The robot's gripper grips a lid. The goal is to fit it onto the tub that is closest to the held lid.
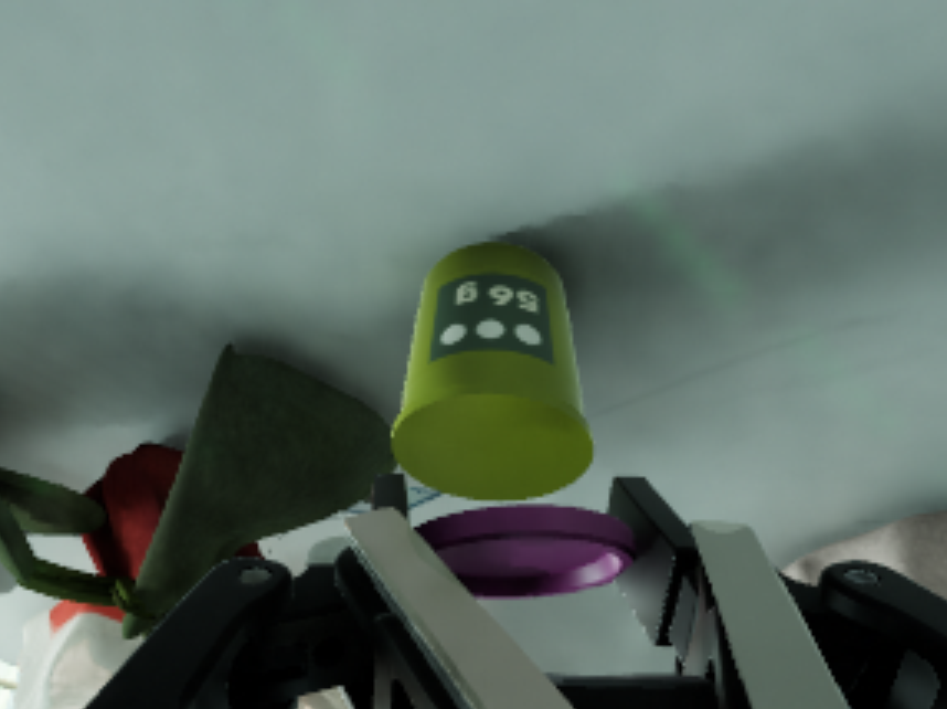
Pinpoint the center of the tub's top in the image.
[490, 453]
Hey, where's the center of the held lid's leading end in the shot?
[514, 544]
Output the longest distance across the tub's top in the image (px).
203 px
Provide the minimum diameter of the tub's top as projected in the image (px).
106 px
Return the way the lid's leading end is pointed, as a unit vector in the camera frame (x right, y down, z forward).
[0.00, -0.93, 0.37]
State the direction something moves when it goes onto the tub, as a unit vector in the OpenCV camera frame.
[0.10, -0.88, 0.47]
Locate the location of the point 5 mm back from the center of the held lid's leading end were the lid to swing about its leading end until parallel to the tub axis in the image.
[513, 565]
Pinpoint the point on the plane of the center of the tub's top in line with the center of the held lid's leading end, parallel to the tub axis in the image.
[517, 456]
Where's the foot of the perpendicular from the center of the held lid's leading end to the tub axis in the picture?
[485, 541]
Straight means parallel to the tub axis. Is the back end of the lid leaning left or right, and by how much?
Right, 5°
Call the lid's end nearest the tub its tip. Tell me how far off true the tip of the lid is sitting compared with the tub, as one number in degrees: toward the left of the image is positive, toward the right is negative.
5°
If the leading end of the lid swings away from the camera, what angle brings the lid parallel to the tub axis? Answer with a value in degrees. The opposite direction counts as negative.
7
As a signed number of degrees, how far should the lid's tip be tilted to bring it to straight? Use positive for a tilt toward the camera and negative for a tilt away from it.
-7°
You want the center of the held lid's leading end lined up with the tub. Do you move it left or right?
Left
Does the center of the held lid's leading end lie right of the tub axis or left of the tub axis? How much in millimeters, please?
Right, 6.1 mm
